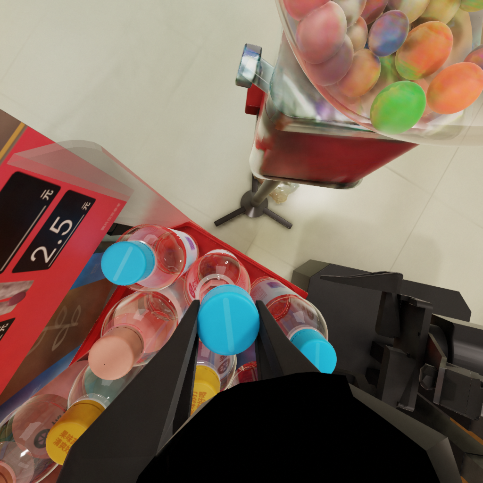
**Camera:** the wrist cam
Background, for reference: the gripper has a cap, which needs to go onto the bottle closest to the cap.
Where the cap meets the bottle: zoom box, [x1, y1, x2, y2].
[150, 250, 260, 360]
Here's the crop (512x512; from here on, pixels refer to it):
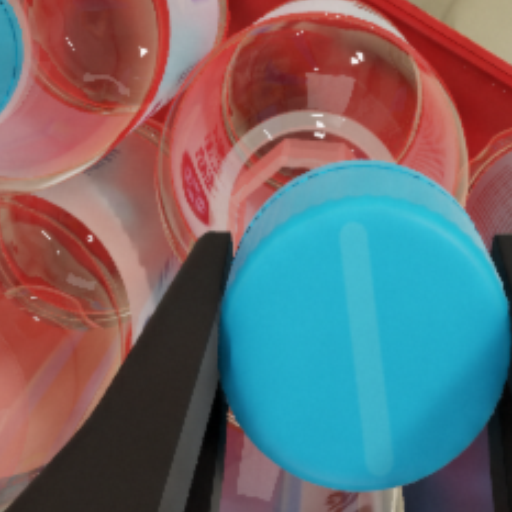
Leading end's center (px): (360, 290)
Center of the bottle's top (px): (305, 236)
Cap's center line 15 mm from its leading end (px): (364, 331)
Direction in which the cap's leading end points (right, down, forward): [-0.08, 0.01, 1.00]
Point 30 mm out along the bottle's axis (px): (297, 295)
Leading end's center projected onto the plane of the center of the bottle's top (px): (356, 219)
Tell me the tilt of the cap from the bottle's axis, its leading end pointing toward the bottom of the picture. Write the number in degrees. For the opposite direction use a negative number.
0
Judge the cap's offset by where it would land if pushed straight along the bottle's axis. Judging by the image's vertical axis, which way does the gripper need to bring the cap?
Down
